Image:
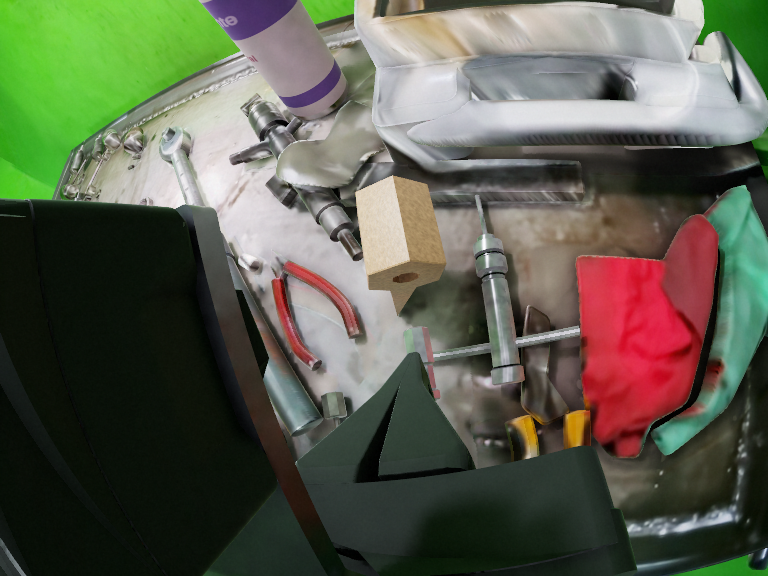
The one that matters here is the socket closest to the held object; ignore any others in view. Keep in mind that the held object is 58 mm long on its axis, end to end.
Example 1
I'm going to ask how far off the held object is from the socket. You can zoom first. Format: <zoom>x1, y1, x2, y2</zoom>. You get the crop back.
<zoom>360, 240, 490, 370</zoom>
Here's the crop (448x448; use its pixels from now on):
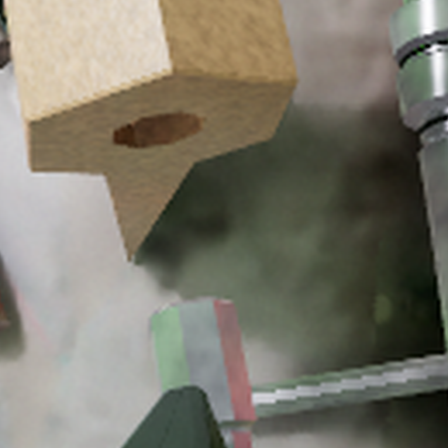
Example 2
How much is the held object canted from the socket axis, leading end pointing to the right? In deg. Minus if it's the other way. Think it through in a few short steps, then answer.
Leading end at (190, 309)
10 mm back along its center line: (202, 381)
If it were straight, that would be at (202, 382)
The difference has a component of 0.0 px to the left
At about 7.54 px/mm, that's 0.0 / 7.54 = 0.0 mm
Its rear end leans asin(0.0 / 10) = 0° that way
Final answer: 0
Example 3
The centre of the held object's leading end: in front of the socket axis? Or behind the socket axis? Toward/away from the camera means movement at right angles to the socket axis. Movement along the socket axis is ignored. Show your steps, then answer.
Leading end at (190, 309), socket at (158, 130)
Gap along the axis ≈ 24.5 mm
Pushed straight in, it lands at (159, 139)
Its miss has a component of 8.9 px away from the viewer
Scale that way ≈ 2.33 px/mm
Offset = 8.9 / 2.33 = 3.8 mm
Final answer: Behind
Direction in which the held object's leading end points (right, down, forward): [-0.14, -0.91, 0.38]
